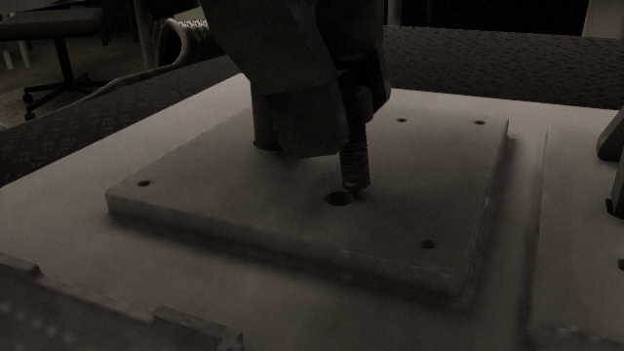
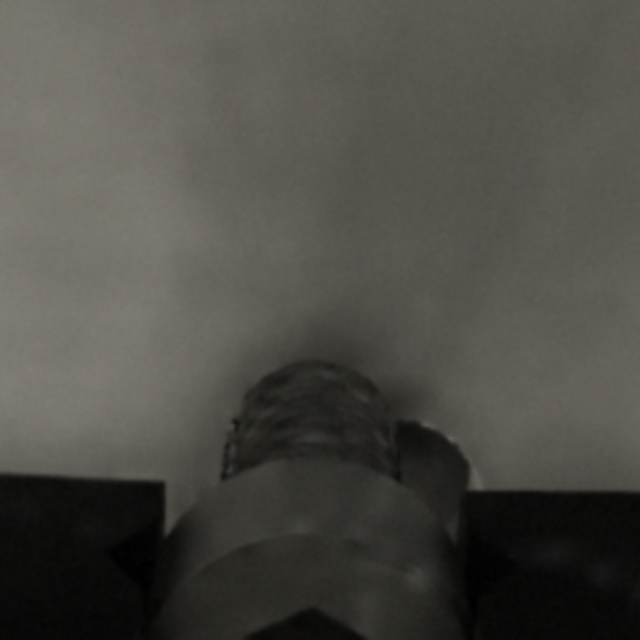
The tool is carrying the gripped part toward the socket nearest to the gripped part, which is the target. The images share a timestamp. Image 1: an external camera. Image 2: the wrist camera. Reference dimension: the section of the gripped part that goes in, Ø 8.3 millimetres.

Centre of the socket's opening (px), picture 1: x=339, y=198
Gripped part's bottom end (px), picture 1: x=356, y=185
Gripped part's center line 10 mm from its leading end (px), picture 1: x=353, y=153
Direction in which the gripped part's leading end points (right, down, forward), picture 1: [0.12, 0.90, 0.41]
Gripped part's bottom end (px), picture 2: x=312, y=444
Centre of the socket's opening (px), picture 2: x=397, y=511
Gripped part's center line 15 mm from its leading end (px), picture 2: x=308, y=567
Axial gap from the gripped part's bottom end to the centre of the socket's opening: 3.0 mm
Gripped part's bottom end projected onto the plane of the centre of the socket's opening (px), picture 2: x=313, y=430
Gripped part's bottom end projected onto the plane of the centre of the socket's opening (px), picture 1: x=356, y=193
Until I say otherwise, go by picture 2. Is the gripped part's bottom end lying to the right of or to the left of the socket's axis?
Left
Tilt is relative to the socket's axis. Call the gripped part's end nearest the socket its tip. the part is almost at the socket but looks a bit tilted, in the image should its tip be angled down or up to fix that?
its tip should be angled down.
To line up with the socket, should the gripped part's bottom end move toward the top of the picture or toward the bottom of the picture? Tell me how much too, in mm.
Down, 3.9 mm
